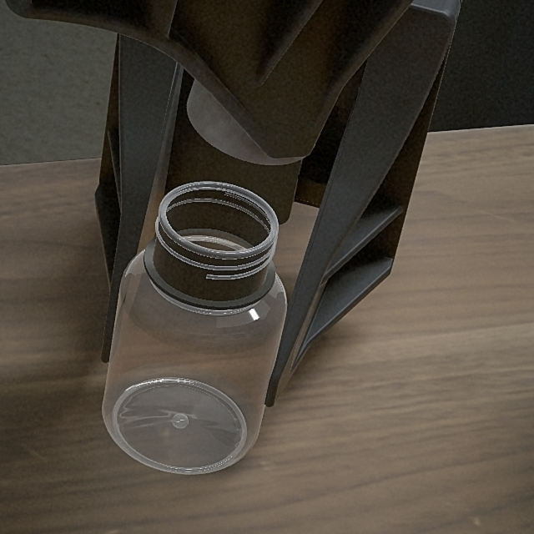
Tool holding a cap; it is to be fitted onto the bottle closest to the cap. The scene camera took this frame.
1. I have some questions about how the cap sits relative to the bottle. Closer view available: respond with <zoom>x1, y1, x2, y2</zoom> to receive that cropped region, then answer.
<zoom>100, 0, 380, 280</zoom>
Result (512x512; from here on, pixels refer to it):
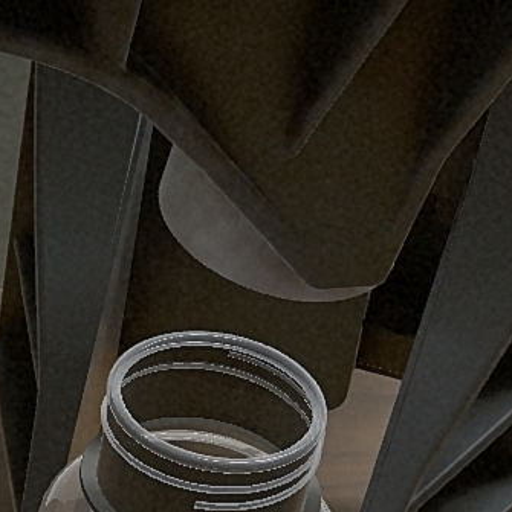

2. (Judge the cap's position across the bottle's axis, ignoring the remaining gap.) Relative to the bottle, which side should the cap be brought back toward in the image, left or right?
Left

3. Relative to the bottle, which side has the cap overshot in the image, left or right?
Right

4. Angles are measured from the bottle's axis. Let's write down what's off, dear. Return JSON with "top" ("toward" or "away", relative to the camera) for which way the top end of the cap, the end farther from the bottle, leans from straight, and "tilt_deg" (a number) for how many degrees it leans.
{"top": "toward", "tilt_deg": 2}

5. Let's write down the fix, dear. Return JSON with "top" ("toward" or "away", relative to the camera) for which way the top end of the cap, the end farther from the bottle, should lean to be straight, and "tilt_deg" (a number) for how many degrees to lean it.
{"top": "away", "tilt_deg": 2}

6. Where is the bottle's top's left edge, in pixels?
(108, 372)

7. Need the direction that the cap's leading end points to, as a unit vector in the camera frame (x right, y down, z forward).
[-0.28, 0.73, 0.63]

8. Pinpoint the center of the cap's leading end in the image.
(278, 221)

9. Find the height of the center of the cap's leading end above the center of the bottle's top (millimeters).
16 mm

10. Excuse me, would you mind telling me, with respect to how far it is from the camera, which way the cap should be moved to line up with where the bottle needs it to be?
Nearer the camera

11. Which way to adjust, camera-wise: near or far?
Near.

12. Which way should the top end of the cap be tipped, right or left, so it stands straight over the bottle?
It should be tipped left.

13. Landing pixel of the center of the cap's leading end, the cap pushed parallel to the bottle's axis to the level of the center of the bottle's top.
(260, 306)

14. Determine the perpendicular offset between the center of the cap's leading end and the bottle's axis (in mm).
25 mm
